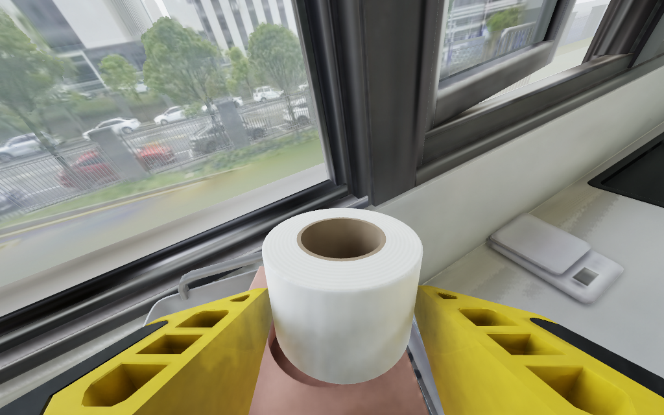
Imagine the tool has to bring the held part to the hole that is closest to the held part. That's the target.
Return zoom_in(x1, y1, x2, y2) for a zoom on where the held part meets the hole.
zoom_in(210, 135, 490, 415)
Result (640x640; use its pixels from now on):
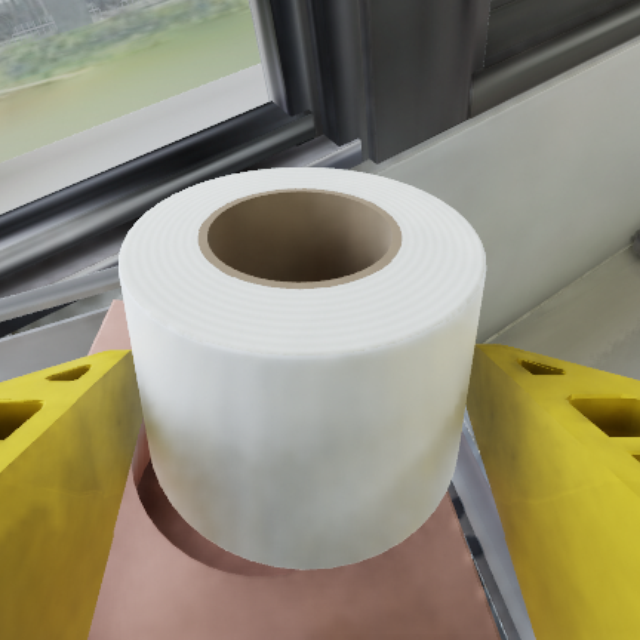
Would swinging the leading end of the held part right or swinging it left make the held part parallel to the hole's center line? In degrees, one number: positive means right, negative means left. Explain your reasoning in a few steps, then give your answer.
Leading end at (301, 401)
30 mm back along its center line: (299, 283)
If it were straight, that would be at (319, 285)
The difference has a component of 19.4 px left
At about 5.2 px/mm, that's 19.4 / 5.2 = 3.7 mm
Its back end leans asin(3.7 / 30) = 7° that way, so its leading end points right
So: -7
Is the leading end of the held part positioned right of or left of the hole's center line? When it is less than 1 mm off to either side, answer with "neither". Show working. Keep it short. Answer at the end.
Leading end at (301, 401), hole at (258, 433)
Gap along the axis ≈ 28.1 mm
Pushed straight in, it lands at (287, 489)
Its miss has a component of 35.7 px right
Scale that way ≈ 4.0 px/mm
Offset = 35.7 / 4.0 = 8.9 mm
So: right
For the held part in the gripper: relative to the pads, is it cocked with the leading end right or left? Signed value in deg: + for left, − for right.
2
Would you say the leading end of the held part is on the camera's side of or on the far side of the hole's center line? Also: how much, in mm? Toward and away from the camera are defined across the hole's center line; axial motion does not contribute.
camera's side, 13.3 mm
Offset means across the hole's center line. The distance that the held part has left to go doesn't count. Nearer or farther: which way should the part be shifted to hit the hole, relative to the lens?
Farther
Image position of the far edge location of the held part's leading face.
(308, 307)
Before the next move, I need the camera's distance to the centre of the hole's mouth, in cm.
14.5 cm
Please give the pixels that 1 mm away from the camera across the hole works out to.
3.4
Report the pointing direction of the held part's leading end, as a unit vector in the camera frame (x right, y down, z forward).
[0.03, 0.93, 0.36]
